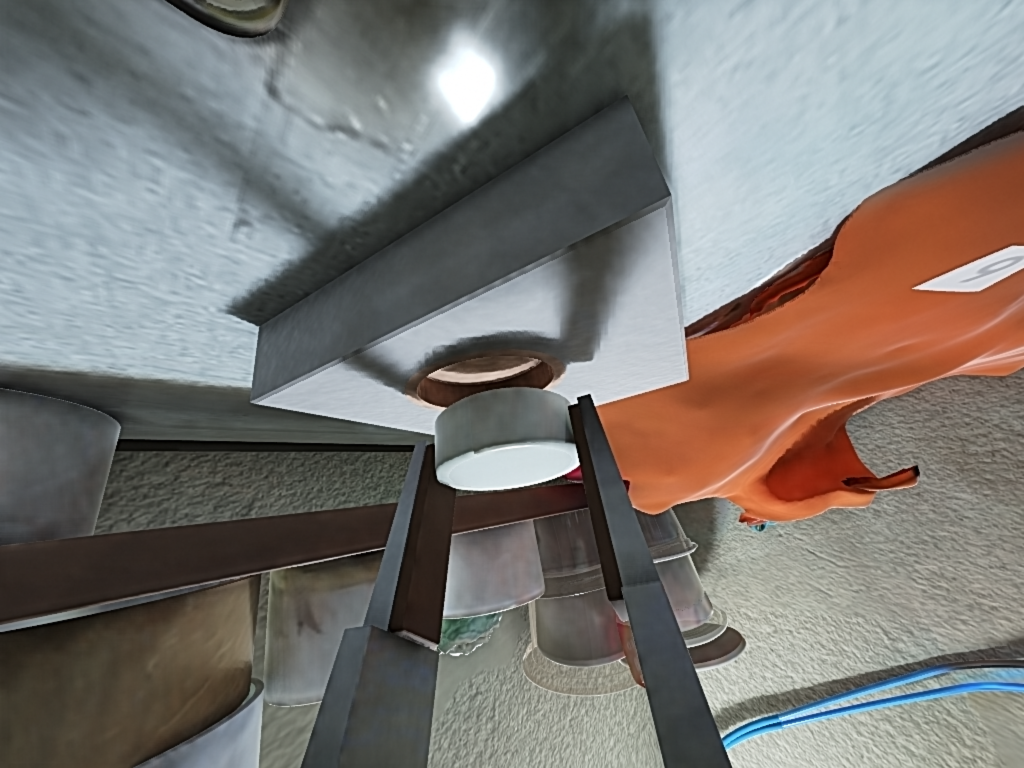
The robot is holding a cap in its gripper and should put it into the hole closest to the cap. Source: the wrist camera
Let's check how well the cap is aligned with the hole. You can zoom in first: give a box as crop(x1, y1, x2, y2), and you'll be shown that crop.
crop(370, 300, 630, 560)
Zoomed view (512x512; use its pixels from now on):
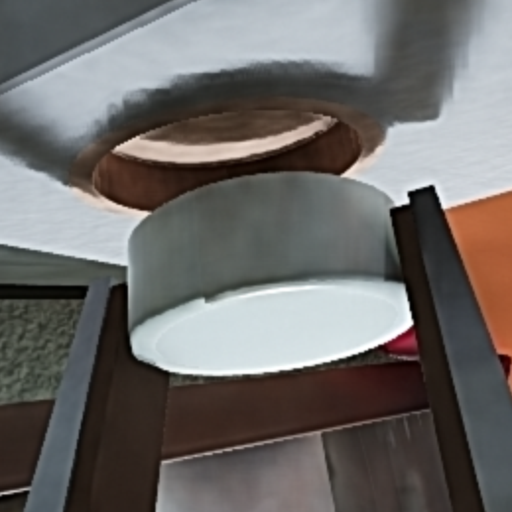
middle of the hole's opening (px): [231, 170]
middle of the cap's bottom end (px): [264, 236]
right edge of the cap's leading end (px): [396, 218]
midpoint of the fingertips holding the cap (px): [272, 274]
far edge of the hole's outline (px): [238, 210]
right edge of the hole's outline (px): [362, 151]
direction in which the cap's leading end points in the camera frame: [-0.13, -0.86, 0.50]
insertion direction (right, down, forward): [-0.16, -0.92, 0.35]
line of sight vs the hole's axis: 69 degrees
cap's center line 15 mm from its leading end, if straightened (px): [280, 334]
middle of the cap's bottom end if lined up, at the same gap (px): [240, 239]
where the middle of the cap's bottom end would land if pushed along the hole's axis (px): [254, 167]

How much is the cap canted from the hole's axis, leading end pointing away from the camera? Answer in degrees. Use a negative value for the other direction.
9

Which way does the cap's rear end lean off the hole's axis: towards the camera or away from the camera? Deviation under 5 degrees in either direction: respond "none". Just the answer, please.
towards

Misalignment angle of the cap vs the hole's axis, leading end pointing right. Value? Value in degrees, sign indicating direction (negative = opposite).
1

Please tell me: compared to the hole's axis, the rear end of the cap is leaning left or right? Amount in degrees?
left, 1 degree

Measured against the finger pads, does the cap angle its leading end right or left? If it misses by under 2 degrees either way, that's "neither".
neither

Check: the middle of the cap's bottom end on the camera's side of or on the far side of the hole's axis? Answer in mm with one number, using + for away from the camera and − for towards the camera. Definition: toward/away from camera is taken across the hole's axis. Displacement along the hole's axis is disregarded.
-0.1
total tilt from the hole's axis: 10 degrees
